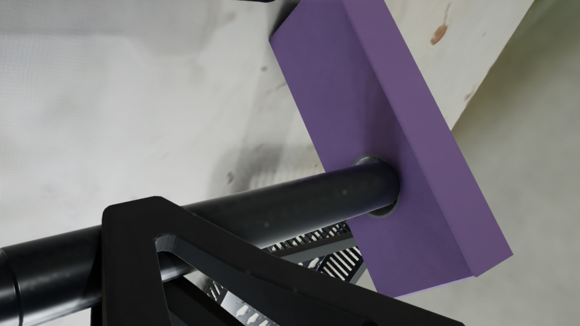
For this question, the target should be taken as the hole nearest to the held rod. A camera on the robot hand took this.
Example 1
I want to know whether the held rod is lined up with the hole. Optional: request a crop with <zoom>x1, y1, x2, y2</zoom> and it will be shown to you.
<zoom>230, 60, 440, 270</zoom>
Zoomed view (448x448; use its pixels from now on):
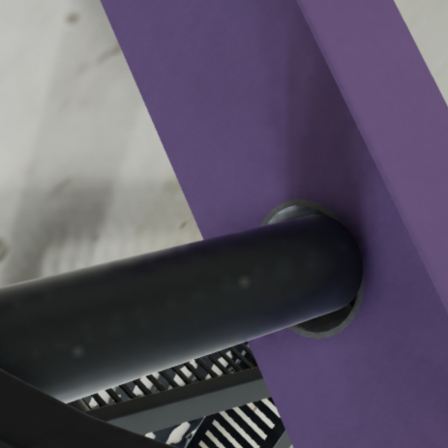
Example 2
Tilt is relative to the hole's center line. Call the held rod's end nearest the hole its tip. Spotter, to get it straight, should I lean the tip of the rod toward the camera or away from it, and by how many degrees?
Toward the camera, 3°
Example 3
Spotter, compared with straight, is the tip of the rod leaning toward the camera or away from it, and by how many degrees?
Away from the camera, 3°
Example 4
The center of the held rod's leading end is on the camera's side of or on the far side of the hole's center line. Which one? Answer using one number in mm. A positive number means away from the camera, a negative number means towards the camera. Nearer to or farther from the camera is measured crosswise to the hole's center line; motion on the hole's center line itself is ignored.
-4.9
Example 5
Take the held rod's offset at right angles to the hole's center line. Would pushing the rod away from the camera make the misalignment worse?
No
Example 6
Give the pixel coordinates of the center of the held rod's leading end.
[322, 262]
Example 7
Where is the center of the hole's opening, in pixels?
[305, 269]
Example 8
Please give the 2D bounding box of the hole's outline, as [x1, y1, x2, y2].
[258, 205, 358, 332]
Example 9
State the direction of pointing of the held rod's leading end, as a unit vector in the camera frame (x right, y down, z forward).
[0.73, -0.14, 0.67]
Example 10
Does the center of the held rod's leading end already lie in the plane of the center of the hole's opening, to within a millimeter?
yes
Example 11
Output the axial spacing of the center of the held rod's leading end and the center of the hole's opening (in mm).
0.8
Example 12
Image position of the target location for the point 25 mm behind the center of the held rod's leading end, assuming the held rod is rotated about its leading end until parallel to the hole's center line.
[223, 291]
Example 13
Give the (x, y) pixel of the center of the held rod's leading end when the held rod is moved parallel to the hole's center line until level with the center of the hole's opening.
[325, 261]
